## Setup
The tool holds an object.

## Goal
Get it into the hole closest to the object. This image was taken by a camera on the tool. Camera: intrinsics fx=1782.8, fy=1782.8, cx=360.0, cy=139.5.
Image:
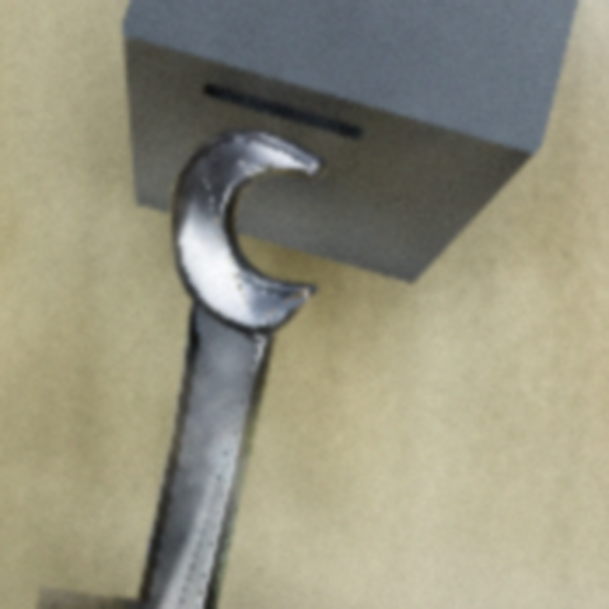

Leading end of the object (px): (271, 132)
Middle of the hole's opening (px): (284, 111)
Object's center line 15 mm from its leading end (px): (225, 352)
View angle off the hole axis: 76 degrees
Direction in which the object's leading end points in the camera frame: [0.21, -0.98, -0.01]
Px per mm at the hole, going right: 14.5
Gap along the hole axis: 2.5 mm
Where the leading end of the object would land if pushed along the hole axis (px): (281, 97)
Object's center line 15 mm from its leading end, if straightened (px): (208, 349)
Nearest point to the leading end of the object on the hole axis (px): (274, 145)
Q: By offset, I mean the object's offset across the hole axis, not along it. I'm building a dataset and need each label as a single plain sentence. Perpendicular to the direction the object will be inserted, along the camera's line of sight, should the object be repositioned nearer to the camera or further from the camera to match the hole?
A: It should be repositioned further from the camera.
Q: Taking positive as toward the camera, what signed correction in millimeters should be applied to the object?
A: -3.6 mm
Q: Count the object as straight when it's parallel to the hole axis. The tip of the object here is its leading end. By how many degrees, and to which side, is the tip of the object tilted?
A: 4° to the left
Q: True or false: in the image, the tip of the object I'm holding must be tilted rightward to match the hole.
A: True
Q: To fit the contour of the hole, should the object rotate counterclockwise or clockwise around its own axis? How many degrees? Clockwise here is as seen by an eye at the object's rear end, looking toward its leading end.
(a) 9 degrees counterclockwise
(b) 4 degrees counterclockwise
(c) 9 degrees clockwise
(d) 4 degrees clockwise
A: c
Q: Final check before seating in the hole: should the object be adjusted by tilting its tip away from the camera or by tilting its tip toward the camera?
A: It should be adjusted by tilting its tip 15° away from the camera.
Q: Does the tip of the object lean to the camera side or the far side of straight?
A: It leans to the camera side, by 15°.
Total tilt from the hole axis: 15 degrees
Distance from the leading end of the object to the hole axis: 3.6 mm
